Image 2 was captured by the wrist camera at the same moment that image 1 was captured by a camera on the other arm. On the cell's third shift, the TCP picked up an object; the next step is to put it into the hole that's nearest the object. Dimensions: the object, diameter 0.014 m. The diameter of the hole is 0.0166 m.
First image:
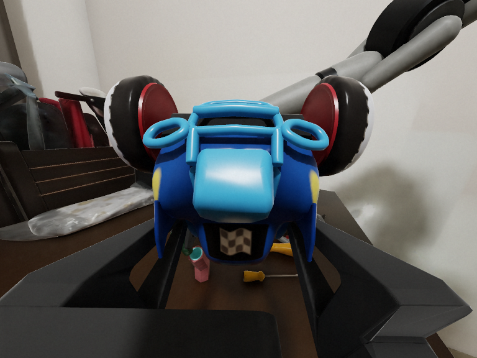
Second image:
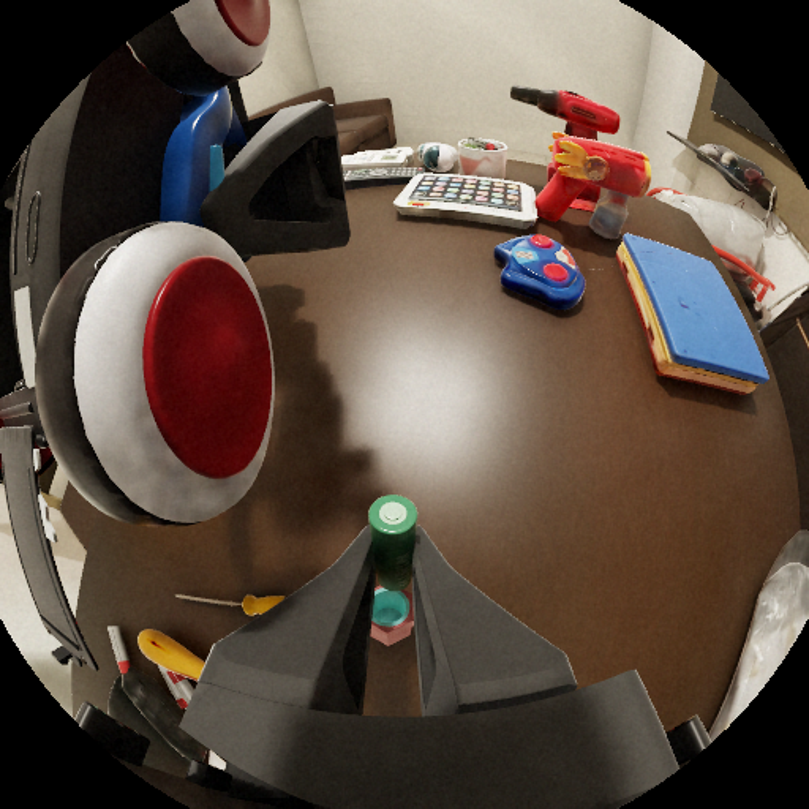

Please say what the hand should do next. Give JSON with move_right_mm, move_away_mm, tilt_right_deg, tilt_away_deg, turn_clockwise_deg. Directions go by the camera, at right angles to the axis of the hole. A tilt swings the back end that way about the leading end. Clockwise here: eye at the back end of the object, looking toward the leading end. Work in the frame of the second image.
{"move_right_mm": -3.0, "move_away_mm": -6.3, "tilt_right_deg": 1, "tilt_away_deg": 0, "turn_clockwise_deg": 0}
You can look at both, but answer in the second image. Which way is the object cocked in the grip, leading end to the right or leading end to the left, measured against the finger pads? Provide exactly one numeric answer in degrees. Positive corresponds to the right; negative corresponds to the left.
0
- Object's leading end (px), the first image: (188, 250)
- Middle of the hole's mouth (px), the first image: (196, 253)
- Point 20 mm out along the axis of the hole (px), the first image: (192, 247)
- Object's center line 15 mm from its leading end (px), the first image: (184, 246)
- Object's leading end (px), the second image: (394, 576)
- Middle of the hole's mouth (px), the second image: (387, 606)
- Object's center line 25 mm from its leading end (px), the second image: (393, 550)
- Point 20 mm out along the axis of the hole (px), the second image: (387, 593)
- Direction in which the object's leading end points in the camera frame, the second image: [-0.02, 0.80, 0.60]
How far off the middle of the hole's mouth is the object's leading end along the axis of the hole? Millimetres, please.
Can't tell exactly at this size: probably 21 to 37 mm. A closer look would help.
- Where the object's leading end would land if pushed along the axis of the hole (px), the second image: (394, 594)
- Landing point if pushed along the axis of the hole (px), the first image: (193, 257)
